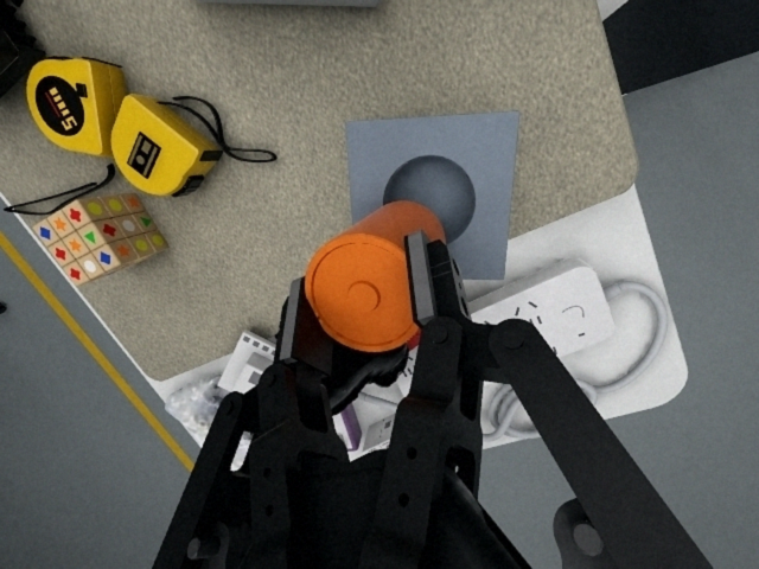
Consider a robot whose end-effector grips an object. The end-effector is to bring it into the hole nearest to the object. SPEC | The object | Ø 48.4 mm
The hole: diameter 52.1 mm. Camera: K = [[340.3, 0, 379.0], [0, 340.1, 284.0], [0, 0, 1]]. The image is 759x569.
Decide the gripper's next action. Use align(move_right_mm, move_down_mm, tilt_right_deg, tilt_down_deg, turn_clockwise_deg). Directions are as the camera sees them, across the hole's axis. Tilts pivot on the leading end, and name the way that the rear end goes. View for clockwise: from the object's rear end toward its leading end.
align(12.9, -21.5, 6, -1, 0)

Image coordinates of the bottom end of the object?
(403, 242)

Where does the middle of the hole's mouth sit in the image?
(428, 204)

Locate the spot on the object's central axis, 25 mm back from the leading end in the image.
(394, 254)

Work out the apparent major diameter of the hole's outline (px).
94

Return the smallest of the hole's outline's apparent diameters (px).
91

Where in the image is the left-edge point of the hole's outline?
(382, 203)

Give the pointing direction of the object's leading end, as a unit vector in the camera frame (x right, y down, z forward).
[0.25, -0.37, 0.89]

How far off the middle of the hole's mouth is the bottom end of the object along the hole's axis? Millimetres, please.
Can't tell exactly when looking along the axis: probably 0 to 21 mm. A look from the side would settle it.

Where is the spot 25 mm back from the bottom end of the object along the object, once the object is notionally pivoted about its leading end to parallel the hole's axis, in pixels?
(399, 253)

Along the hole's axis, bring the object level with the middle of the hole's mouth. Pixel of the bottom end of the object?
(404, 240)
